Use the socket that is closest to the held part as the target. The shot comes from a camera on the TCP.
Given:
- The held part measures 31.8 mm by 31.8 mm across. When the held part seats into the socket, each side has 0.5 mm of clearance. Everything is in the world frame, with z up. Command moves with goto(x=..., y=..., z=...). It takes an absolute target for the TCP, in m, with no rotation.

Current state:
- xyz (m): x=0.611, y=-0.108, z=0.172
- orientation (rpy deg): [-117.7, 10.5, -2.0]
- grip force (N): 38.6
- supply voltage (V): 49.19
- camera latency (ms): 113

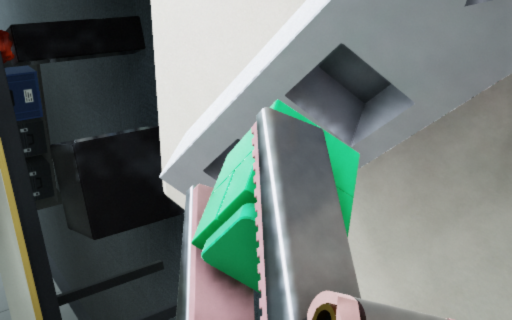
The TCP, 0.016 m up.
goto(x=0.611, y=-0.108, z=0.188)

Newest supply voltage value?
49.19 V
